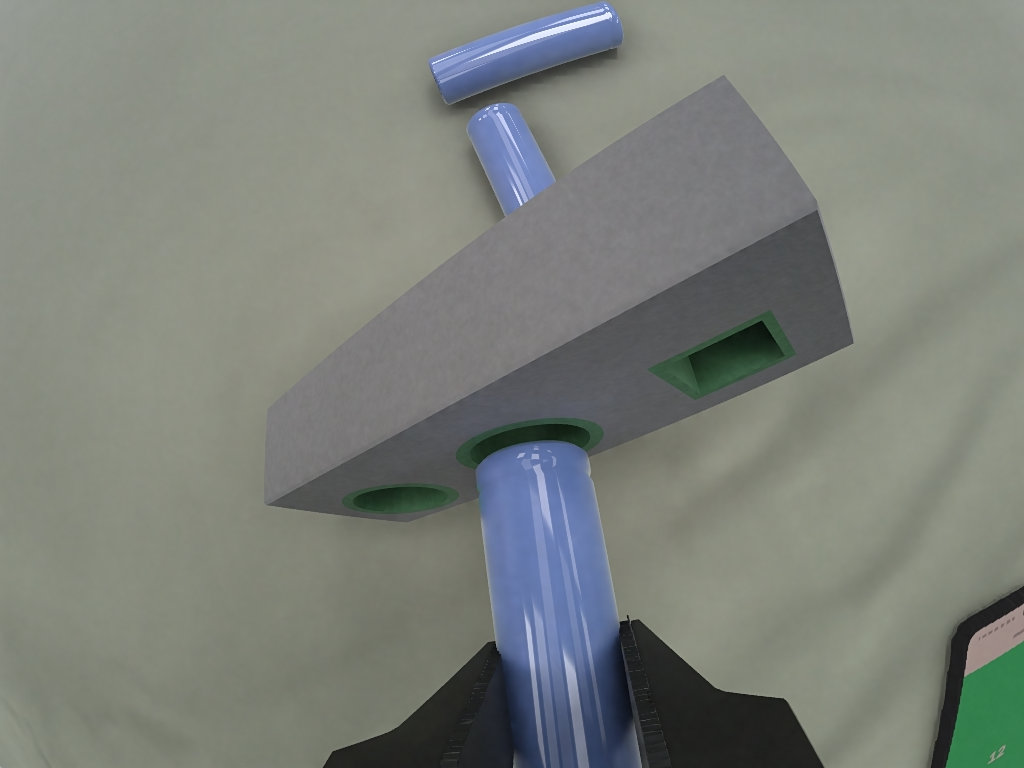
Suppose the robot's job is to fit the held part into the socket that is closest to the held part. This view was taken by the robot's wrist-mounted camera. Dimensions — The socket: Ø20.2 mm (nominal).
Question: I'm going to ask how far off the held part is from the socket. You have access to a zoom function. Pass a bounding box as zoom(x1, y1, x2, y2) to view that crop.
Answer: zoom(180, 178, 770, 768)
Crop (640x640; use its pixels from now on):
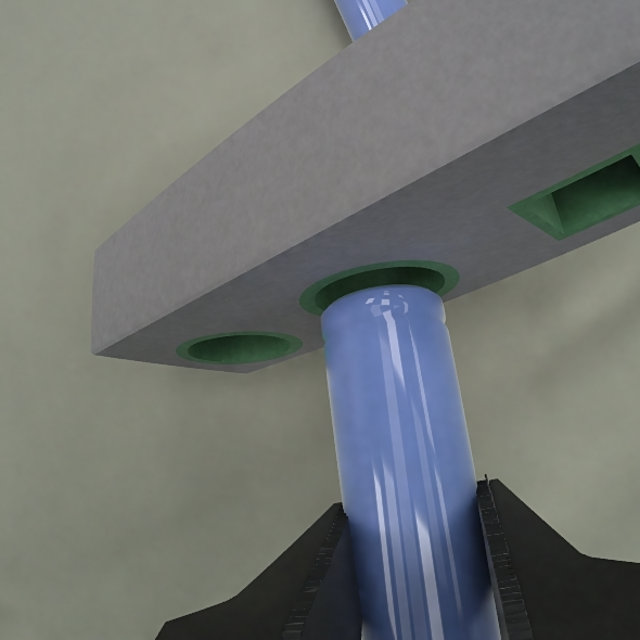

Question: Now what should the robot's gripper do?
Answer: Tilt the held part's rear end 3 deg further from the camera, pivoting on its leading end. Shift the held part 2.4 mm further from the camera. Then push it straight in.
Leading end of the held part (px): (380, 306)
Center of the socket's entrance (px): (380, 293)
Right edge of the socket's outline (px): (445, 281)
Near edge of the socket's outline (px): (376, 269)
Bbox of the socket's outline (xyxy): [313, 266, 445, 314]
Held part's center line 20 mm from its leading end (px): (401, 441)
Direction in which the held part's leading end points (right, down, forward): [-0.13, -0.86, 0.49]
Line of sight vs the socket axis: 71 deg
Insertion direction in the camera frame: [-0.14, -0.89, 0.44]
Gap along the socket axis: 2.9 mm
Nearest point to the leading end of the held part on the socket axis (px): (383, 311)
